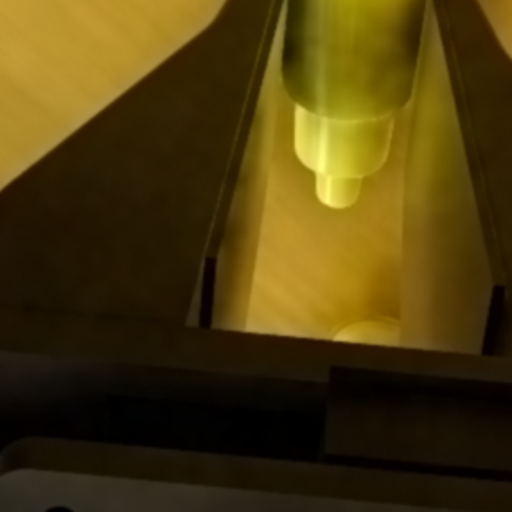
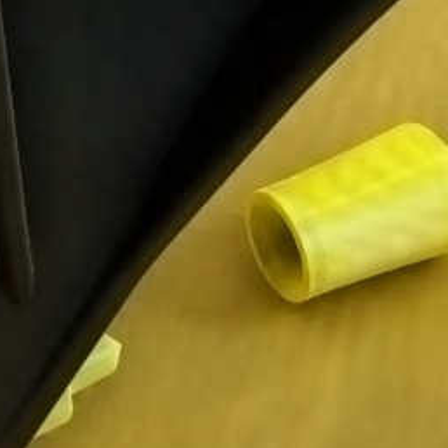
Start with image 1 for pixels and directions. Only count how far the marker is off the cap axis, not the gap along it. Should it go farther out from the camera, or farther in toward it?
Farther out from the camera, 2.2 mm.

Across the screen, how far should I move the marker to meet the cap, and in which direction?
7.8 mm to the right

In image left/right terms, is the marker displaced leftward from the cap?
Yes
